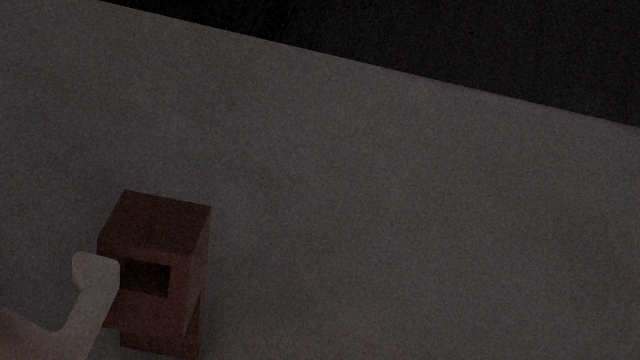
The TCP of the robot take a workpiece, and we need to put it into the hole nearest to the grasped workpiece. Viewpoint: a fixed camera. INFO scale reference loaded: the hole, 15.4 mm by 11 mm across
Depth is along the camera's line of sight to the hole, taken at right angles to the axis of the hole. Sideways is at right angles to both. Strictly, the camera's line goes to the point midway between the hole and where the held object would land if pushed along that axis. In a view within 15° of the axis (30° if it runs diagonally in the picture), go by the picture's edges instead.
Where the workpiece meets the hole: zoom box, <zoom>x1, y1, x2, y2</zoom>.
<zoom>0, 120, 240, 360</zoom>
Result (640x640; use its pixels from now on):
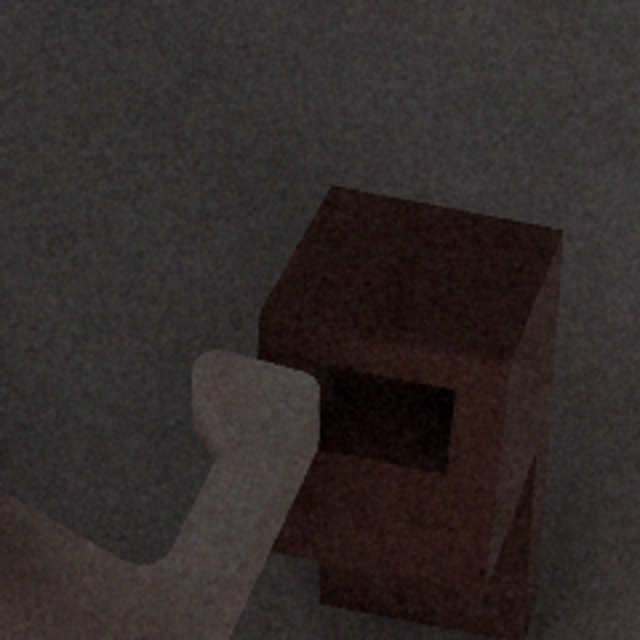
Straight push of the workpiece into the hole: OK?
No. Tilt the workpiece's back end 16.3° toward the viewer, pivoting on its leading end. Twist it 2.4° anticlockwise, as seen from its back end. Shift the workpiece 12 mm to the right and 5 mm away from the viewer. Then guide it straight in.
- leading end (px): (265, 388)
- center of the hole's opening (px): (378, 418)
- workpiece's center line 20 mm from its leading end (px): (188, 543)
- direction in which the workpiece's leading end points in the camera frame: [0.21, -0.68, 0.70]
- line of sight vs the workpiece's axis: 54.4°
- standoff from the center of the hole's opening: 9 mm
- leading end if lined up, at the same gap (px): (355, 469)
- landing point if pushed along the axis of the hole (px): (291, 339)
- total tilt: 16.3°
